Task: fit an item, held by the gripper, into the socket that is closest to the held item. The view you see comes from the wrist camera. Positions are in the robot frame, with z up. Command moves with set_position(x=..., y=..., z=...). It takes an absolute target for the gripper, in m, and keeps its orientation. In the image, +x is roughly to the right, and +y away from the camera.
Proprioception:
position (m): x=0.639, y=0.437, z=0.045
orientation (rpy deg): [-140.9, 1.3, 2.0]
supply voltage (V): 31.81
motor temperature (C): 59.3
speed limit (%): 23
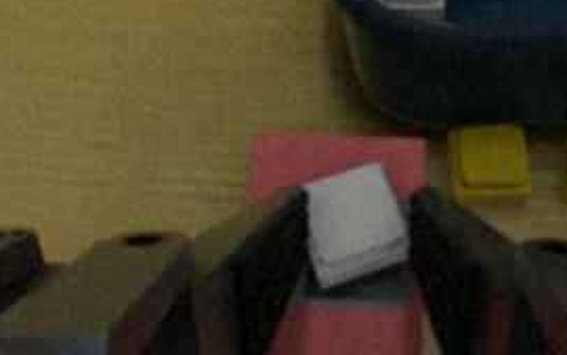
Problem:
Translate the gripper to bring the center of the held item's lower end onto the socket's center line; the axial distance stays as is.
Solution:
set_position(x=0.640, y=0.431, z=0.045)

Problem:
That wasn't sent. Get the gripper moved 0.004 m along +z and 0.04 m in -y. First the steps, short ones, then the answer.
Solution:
Now at x=0.639, y=0.437, z=0.045
Move by x=0.000, y=-0.040, z=0.004
x: 0.639 + 0.000 = 0.639
y: 0.437 - 0.040 = 0.397
z: 0.045 + 0.004 = 0.049
=> set_position(x=0.639, y=0.397, z=0.049)
